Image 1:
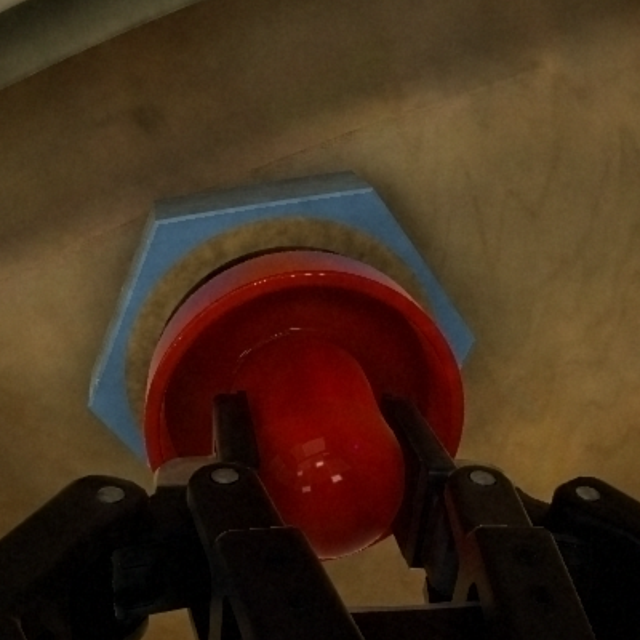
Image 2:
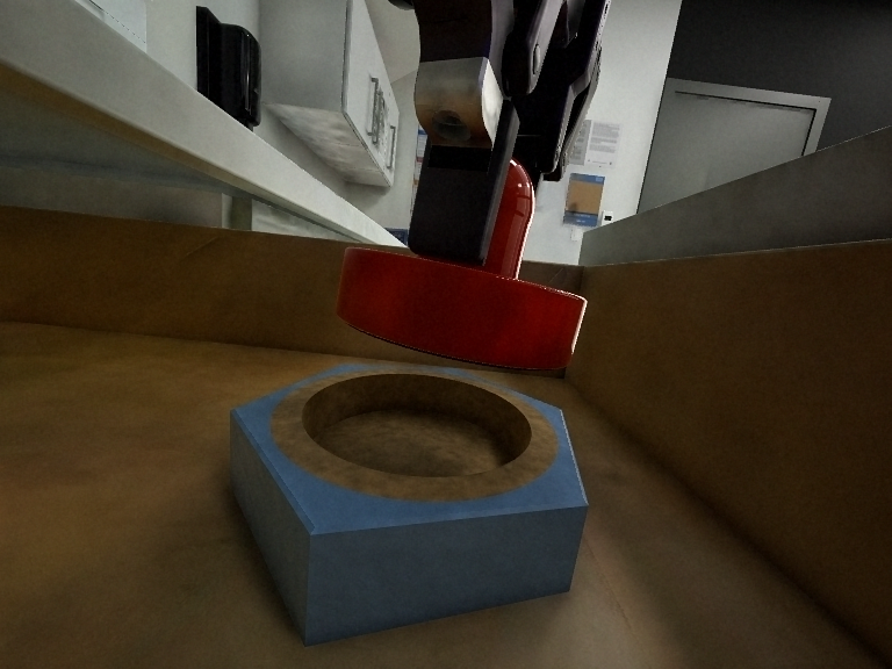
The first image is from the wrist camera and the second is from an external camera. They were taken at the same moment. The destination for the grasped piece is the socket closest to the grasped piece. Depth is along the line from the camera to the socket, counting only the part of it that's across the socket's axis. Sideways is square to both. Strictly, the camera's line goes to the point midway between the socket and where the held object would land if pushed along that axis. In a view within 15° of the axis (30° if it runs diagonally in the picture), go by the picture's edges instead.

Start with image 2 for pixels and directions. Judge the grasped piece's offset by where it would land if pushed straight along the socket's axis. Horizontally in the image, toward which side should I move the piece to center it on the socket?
The left.
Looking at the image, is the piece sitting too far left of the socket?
No
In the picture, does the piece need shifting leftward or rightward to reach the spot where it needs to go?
It needs shifting leftward.
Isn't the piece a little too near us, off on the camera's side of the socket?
Yes
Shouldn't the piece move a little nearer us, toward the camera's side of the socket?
No
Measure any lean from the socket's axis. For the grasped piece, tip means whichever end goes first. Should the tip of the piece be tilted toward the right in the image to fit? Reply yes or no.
yes
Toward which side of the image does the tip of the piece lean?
Left
